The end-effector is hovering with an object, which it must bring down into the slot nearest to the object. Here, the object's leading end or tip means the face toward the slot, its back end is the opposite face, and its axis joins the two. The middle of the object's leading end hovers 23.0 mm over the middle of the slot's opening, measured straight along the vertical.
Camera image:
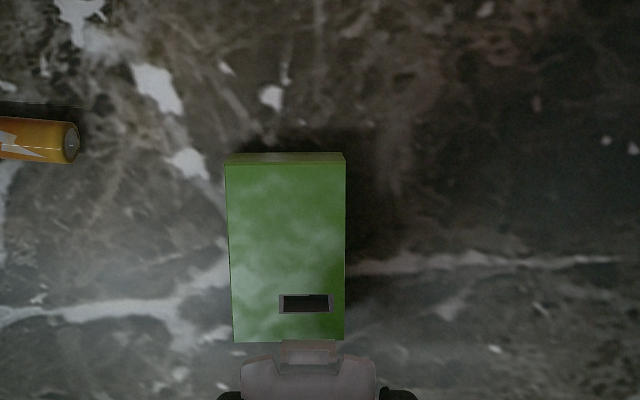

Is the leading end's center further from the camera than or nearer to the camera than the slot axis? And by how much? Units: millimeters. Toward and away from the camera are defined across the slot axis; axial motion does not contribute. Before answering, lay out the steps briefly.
Leading end at (308, 341), slot at (306, 303)
Gap along the axis ≈ 23.0 mm
Pushed straight in, it lands at (307, 293)
Its miss has a component of 10.6 px nearer to the camera
Scale that way ≈ 3.77 px/mm
Offset = 10.6 / 3.77 = 2.8 mm
Answer: 2.8 mm nearer

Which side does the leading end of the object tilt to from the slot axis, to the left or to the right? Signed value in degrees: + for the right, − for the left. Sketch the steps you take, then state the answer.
Leading end at (308, 341)
10 mm back along its center line: (308, 369)
If it were straight, that would be at (309, 370)
The difference has a component of 0.8 px to the left
At about 5.53 px/mm, that's 0.8 / 5.53 = 0.1 mm
Its back end leans asin(0.1 / 10) = 1° that way, so its leading end points to the right
Answer: +1
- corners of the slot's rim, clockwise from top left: (282, 295), (329, 295), (329, 311), (283, 312)
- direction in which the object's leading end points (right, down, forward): [-0.02, -0.23, 0.97]
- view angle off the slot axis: 26 degrees
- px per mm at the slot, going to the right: 4.1
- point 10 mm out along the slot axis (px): (306, 323)
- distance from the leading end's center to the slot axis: 2.9 mm
